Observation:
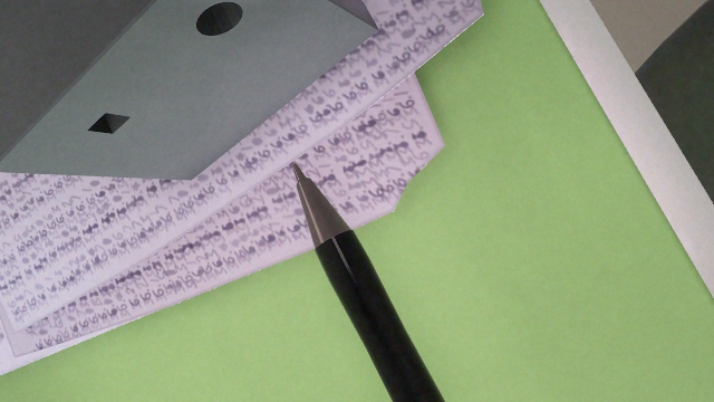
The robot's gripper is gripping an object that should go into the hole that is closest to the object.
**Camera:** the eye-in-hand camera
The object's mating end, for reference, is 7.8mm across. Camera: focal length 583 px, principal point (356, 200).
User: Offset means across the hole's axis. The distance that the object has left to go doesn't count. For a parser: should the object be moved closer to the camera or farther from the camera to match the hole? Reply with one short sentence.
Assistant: It should be moved closer to the camera.
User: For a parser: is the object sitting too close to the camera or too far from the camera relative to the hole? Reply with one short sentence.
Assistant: It is too far from the camera.
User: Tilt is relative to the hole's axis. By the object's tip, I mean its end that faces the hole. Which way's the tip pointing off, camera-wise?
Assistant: Toward the camera.
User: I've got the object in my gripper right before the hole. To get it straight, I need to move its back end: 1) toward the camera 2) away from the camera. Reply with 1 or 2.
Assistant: 1
